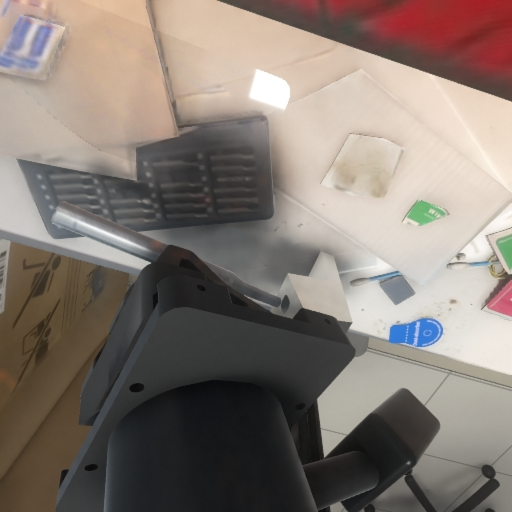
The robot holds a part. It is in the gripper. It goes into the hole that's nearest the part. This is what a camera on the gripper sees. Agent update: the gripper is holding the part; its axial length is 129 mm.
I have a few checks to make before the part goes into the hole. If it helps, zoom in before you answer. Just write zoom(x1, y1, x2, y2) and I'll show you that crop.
zoom(220, 260, 320, 360)
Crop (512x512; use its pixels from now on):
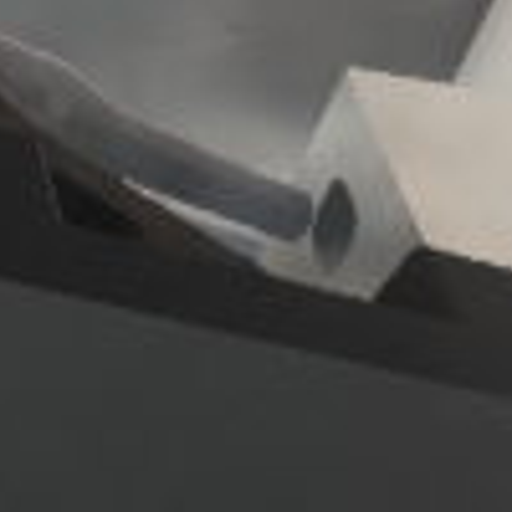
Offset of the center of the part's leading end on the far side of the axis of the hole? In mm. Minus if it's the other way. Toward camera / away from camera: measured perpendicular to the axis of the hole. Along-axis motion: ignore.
-1.6
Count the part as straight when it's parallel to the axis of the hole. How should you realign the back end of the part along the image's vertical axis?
Tilt it down
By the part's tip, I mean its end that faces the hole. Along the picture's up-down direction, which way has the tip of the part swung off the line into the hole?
Downward
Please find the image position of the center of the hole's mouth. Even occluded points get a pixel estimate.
[334, 226]
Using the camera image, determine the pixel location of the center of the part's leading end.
[305, 221]
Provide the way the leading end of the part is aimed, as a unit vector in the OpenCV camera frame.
[0.87, 0.39, 0.31]
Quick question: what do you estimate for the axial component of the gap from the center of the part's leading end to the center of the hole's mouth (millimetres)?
4.5
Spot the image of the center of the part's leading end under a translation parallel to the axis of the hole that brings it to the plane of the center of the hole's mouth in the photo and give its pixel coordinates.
[340, 226]
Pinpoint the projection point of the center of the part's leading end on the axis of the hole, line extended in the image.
[299, 221]
